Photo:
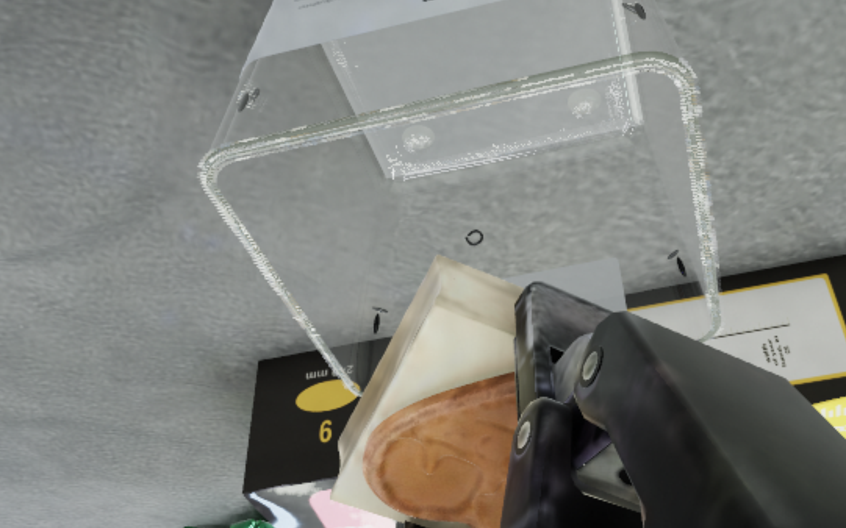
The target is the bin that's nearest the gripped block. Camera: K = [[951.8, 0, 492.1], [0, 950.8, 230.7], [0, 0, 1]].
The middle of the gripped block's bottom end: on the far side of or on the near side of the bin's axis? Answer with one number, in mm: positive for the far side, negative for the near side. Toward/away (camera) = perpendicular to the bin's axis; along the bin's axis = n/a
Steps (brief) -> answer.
Leading end at (498, 392), bin at (490, 265)
Gap along the axis ≈ 32.7 mm
Pushed straight in, it lands at (490, 268)
Its miss has a component of 3.1 px to the far side
Scale that way ≈ 2.71 px/mm
Offset = 3.1 / 2.71 = 1.1 mm
Answer: +1.1
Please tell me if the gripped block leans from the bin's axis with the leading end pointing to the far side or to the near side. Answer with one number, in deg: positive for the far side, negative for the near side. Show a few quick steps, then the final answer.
If it were straight, the gripped block would be seen about 59° from end-on
It's seen about 39° from end-on
Its back end leans 59 - 39 = 20° to the near side, so its leading end points to the far side
Answer: +20
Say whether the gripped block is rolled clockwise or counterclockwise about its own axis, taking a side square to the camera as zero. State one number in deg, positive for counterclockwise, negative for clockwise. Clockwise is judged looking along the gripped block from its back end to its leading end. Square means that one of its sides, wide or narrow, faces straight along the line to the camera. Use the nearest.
-29
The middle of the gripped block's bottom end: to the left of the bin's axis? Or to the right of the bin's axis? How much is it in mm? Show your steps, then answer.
Leading end at (498, 392), bin at (490, 265)
Gap along the axis ≈ 32.7 mm
Pushed straight in, it lands at (490, 268)
Its miss has a component of 0.9 px left
Scale that way ≈ 4.37 px/mm
Offset = 0.9 / 4.37 = 0.2 mm
Answer: Left, 0.2 mm
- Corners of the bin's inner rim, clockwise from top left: (201, 169), (676, 62), (713, 339), (366, 402)
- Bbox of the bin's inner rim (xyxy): [201, 62, 713, 402]
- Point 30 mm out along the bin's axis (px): (498, 378)
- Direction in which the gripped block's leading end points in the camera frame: [-0.04, -0.49, 0.87]
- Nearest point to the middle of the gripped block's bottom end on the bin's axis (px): (499, 389)
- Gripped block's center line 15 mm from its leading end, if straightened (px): (502, 458)
